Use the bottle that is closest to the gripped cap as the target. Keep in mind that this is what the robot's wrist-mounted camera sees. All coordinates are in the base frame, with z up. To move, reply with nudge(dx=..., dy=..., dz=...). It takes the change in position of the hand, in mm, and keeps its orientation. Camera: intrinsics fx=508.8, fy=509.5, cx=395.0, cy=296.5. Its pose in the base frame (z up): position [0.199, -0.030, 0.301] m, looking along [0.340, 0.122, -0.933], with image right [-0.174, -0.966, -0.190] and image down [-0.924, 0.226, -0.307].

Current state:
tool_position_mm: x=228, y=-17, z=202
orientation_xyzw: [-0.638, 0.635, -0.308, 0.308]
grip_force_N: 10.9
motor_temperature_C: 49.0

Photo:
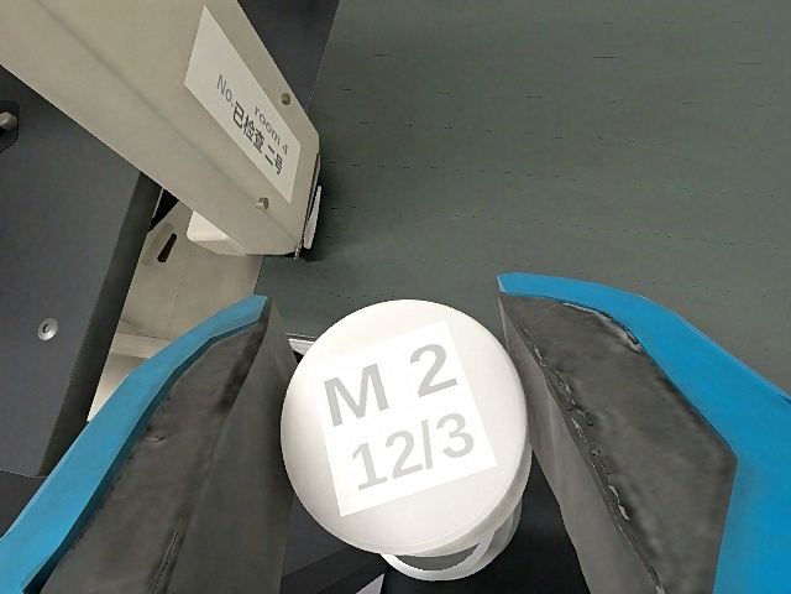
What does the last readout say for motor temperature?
49.0 C

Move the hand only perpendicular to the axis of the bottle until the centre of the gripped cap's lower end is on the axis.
nudge(dx=-13, dy=7, dz=0)

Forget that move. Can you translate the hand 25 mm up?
nudge(dx=0, dy=0, dz=25)
